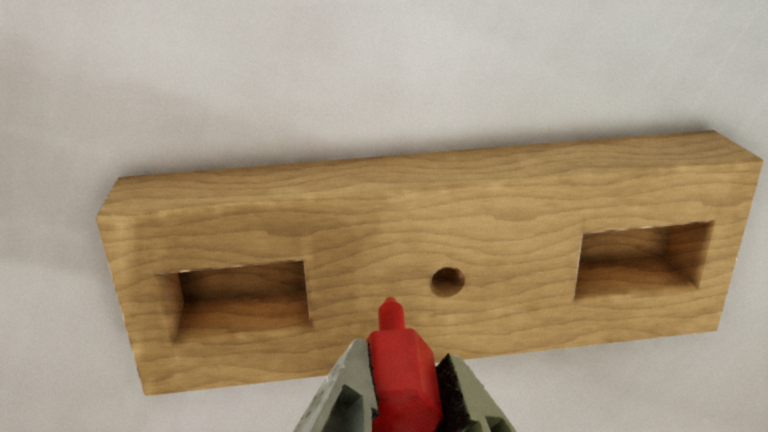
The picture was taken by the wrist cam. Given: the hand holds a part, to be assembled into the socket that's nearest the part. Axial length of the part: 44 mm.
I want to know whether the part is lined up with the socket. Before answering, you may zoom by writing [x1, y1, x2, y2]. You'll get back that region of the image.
[250, 200, 480, 430]
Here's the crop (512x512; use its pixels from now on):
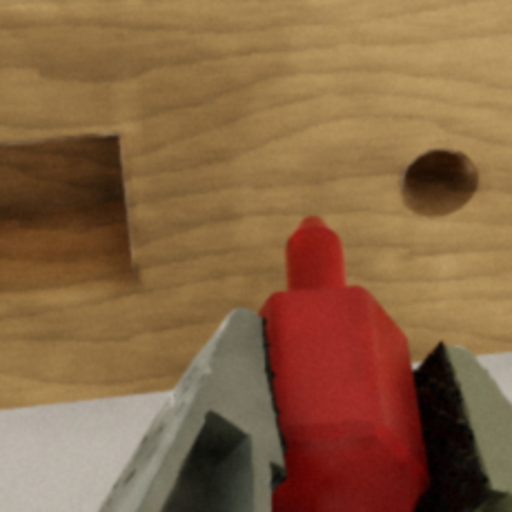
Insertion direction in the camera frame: [-0.13, -0.47, 0.87]
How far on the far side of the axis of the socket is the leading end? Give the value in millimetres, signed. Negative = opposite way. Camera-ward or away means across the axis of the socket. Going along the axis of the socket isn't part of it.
-10
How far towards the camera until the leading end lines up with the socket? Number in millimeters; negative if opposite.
-10
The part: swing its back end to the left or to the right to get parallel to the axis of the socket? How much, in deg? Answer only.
Right, 5 degrees
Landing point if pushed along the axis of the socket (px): (296, 162)
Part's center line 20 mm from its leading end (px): (320, 332)
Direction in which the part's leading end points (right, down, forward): [-0.04, -0.47, 0.88]
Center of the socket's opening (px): (438, 183)
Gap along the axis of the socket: 14 mm
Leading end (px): (312, 225)
